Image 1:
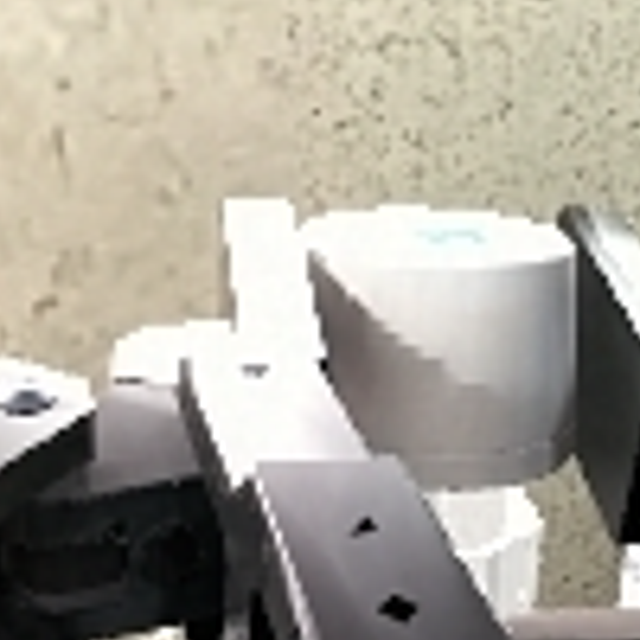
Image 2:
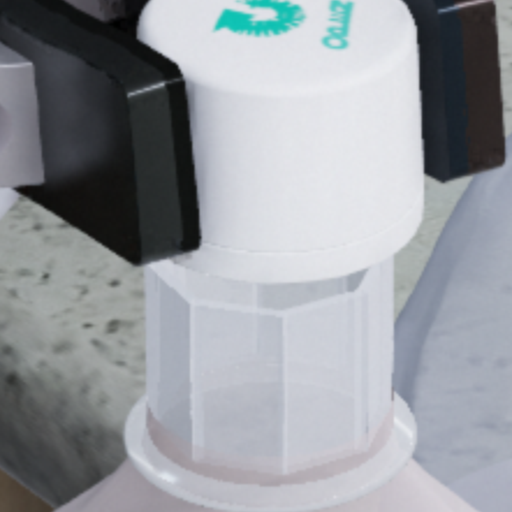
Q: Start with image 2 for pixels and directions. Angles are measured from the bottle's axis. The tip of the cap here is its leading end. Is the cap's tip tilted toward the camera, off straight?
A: No.
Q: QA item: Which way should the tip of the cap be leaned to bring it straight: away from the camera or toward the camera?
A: The tip should be leaned 2° toward the camera.
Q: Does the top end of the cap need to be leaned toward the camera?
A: No
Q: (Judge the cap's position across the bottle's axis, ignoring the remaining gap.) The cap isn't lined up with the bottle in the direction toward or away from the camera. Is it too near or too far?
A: Too near
